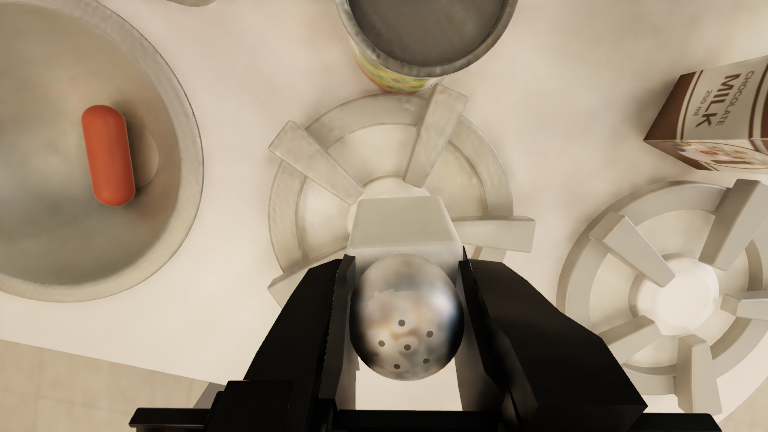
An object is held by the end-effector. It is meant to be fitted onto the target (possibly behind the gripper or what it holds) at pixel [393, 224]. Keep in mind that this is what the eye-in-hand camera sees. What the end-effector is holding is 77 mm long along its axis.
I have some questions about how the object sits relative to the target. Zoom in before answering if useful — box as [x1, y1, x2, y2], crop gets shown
[250, 120, 540, 410]
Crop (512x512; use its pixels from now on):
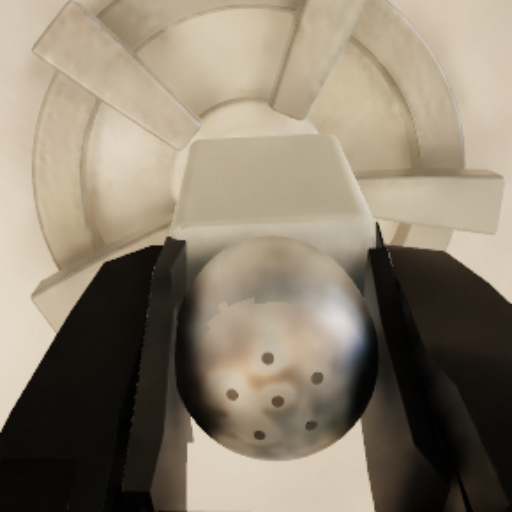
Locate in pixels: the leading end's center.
[266, 207]
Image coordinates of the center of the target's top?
[252, 184]
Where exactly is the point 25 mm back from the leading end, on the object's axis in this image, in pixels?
[269, 244]
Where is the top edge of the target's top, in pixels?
[253, 123]
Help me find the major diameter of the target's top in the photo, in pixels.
121 px
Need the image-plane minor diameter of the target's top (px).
116 px
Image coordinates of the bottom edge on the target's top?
[252, 242]
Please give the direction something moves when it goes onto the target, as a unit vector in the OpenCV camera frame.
[-0.04, -0.20, 0.98]
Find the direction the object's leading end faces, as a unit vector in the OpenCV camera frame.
[0.02, -0.22, 0.97]
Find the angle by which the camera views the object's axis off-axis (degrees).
16.5°
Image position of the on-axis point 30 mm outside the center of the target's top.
[261, 211]
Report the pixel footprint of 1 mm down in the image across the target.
3.3
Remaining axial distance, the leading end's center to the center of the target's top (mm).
Unclear when looking along the axis: about 31 to 50 mm. A side view would help.
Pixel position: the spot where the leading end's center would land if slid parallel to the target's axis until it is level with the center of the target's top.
[254, 173]
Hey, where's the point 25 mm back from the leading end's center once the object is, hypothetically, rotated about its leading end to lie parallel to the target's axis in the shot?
[278, 241]
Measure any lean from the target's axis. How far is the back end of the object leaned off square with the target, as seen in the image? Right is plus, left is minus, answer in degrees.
-3.7°
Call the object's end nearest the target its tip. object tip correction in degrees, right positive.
-3.7
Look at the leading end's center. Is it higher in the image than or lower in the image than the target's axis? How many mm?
higher, 3 mm
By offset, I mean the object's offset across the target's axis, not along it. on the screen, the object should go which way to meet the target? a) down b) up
a
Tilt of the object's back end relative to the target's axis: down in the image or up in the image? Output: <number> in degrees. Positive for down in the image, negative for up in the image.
1.6
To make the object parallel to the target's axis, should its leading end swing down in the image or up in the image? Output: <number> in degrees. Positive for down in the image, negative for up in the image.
1.6
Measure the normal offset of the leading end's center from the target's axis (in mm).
3 mm
